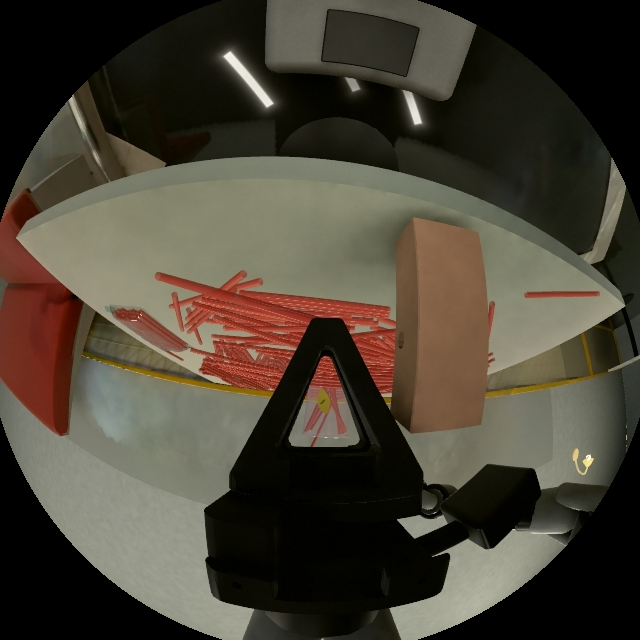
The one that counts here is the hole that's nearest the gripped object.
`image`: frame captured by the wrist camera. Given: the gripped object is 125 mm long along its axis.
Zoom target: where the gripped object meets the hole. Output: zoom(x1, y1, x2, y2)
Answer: zoom(300, 250, 450, 400)
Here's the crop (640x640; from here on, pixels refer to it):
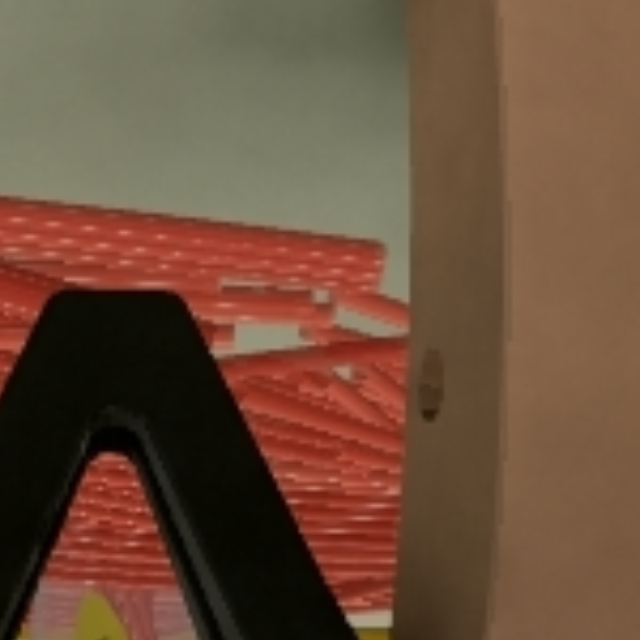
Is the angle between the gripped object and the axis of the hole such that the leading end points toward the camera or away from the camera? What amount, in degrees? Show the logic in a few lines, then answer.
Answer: If it were straight, the gripped object would be seen about 83° from end-on
It's seen about 88° from end-on
Its rear end leans 88 - 83 = 5° away from the camera, so its leading end points toward the camera
Answer: 5° toward
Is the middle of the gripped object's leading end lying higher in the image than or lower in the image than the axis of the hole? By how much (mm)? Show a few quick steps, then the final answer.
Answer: Leading end at (210, 346), hole at (430, 384)
Gap along the axis ≈ 25.5 mm
Pushed straight in, it lands at (427, 359)
Its miss has a component of 24.6 px up in the image
Scale that way ≈ 8.75 px/mm
Offset = 24.6 / 8.75 = 2.8 mm
Answer: 2.8 mm higher
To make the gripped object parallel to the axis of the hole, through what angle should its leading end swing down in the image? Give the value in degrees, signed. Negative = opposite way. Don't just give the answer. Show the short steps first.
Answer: Leading end at (210, 346)
20 mm back along its center line: (39, 297)
If it were straight, that would be at (30, 335)
The difference has a component of 38.7 px up in the image
At about 8.95 px/mm, that's 38.7 / 8.95 = 4.3 mm
Its rear end leans asin(4.3 / 20) = 12° that way, so its leading end points down in the image
Answer: -12
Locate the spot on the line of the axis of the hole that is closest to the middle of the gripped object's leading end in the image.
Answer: (211, 372)
